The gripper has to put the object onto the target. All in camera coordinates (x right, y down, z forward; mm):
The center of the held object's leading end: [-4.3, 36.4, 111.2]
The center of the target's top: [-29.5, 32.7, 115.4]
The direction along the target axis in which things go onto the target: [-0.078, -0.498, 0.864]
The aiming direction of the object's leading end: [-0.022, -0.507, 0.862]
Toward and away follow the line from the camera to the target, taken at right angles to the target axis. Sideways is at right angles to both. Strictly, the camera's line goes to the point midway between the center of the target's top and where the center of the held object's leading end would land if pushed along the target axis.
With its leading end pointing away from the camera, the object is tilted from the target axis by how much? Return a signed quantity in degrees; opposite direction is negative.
-1

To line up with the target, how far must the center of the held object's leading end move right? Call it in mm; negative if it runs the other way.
-24.7

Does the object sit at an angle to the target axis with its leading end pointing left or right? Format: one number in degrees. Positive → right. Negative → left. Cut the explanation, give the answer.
+3
